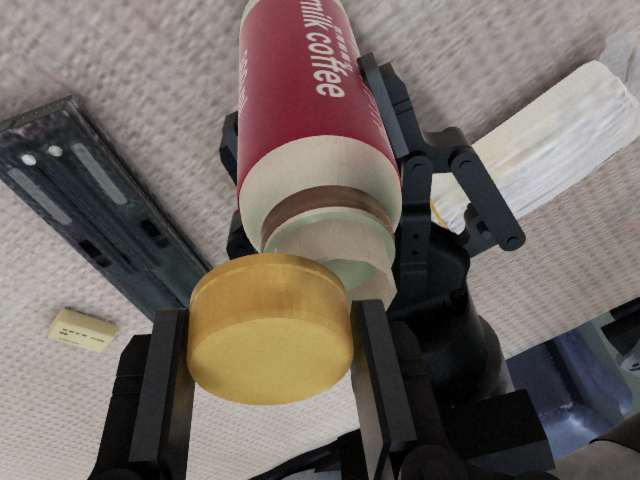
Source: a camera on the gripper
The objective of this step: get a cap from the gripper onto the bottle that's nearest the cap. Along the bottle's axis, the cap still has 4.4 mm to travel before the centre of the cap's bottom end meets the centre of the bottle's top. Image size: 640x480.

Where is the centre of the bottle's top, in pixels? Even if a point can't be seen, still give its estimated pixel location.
(335, 297)

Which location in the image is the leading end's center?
(269, 305)

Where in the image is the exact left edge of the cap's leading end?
(192, 313)

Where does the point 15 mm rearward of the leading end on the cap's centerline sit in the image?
(271, 356)

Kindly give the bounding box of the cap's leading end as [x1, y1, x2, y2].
[190, 252, 346, 348]

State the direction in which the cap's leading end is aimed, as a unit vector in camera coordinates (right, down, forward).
[-0.09, -0.71, 0.70]

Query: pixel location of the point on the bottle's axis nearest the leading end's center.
(337, 310)

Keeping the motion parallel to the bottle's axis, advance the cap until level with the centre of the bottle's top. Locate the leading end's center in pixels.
(269, 292)

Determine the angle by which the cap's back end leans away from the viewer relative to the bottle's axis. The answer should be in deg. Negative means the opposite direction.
0

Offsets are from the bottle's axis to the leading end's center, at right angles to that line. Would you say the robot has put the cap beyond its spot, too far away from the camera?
No

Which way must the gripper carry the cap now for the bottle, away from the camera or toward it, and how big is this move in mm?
Away from the camera, 5.0 mm.
